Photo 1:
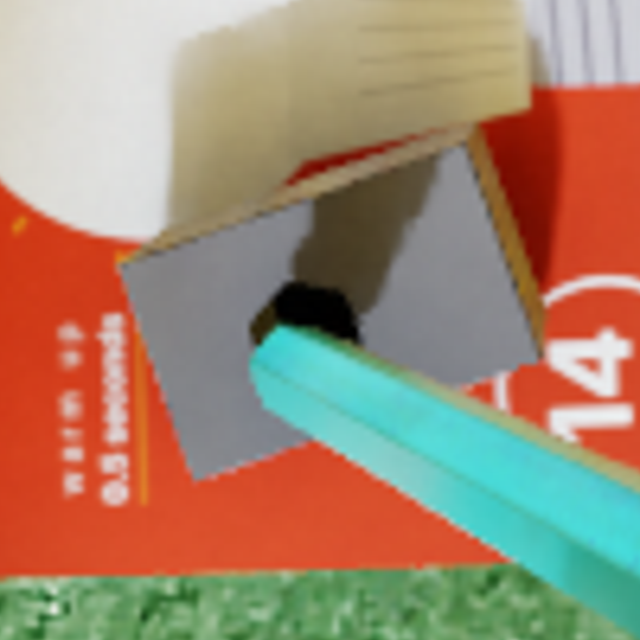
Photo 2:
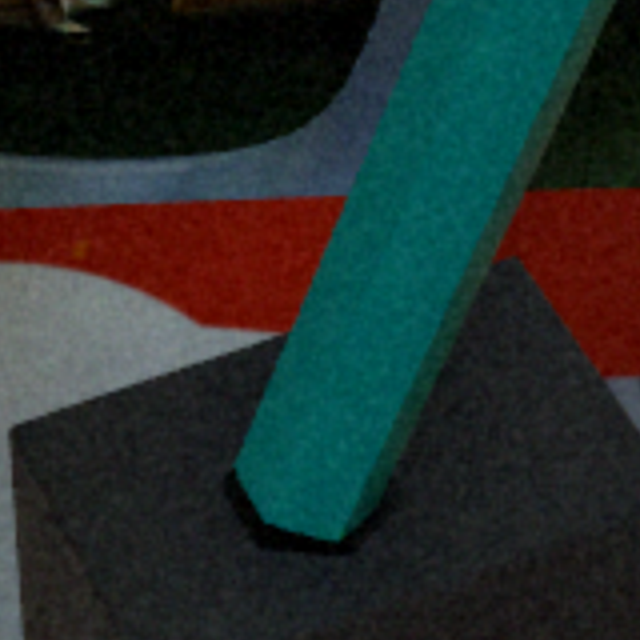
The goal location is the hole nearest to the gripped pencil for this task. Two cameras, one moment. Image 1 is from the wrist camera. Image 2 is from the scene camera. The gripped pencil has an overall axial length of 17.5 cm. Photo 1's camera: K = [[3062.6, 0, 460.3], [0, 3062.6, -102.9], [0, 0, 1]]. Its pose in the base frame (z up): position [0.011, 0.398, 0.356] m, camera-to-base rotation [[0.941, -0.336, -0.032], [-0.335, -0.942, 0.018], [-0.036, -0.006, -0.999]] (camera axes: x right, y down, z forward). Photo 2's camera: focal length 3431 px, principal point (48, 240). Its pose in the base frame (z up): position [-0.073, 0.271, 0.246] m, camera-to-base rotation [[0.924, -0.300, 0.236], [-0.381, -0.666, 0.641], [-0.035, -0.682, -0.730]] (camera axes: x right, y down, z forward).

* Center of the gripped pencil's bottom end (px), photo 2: (302, 492)
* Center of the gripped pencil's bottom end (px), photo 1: (293, 368)
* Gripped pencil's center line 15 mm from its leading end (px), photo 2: (392, 291)
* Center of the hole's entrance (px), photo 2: (312, 489)
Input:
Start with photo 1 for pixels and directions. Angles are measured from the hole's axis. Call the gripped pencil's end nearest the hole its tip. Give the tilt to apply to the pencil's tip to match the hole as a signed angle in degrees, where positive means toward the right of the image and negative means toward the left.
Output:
+16.2°
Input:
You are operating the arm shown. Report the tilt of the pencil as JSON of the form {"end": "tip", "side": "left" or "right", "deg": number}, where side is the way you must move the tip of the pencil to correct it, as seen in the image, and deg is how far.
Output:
{"end": "tip", "side": "right", "deg": 16.2}
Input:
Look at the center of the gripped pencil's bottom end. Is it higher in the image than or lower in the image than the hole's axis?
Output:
Lower
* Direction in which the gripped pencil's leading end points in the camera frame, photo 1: [-0.24, 0.05, 0.97]
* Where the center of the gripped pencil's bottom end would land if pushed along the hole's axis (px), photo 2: (301, 523)
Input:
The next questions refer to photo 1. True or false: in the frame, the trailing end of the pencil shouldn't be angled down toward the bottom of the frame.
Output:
False
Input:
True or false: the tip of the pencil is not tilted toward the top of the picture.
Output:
True
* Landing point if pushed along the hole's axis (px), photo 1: (296, 363)
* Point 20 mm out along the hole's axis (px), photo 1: (282, 372)
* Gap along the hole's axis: 2.6 mm
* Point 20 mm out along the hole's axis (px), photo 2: (320, 230)
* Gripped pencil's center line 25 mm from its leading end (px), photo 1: (358, 402)
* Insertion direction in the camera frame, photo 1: [0.04, 0.01, 1.00]
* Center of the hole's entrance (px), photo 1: (305, 336)
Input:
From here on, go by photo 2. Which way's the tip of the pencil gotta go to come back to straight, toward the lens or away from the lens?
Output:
Away
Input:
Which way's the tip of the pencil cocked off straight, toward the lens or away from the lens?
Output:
Toward
